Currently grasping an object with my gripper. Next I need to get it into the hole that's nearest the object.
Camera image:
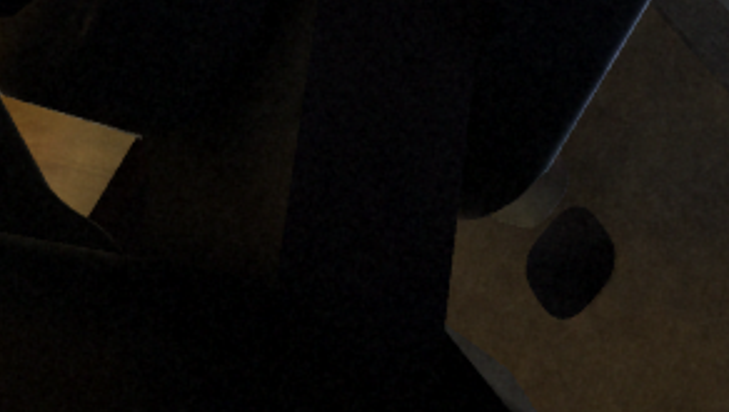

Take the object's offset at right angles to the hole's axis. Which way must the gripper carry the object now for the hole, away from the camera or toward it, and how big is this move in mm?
Toward the camera, 2.7 mm.
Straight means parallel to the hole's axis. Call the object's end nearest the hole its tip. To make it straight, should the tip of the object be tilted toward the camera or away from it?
The tip should be tilted 5° away from the camera.
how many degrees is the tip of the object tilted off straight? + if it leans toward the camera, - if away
+5°
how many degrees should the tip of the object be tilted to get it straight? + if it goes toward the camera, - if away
-5°
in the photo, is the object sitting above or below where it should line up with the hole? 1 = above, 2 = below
1
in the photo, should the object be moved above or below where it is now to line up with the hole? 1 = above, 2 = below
2
